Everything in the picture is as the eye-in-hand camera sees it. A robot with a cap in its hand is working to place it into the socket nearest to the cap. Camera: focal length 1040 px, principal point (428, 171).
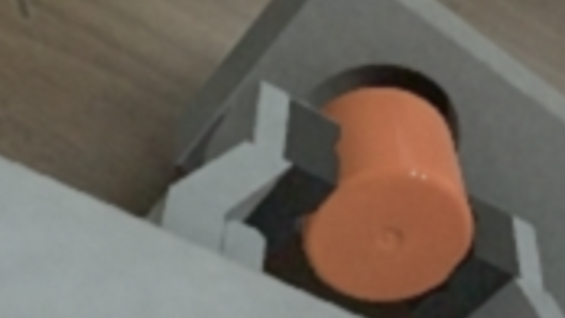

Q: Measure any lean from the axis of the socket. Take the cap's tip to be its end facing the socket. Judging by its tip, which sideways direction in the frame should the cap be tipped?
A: Left
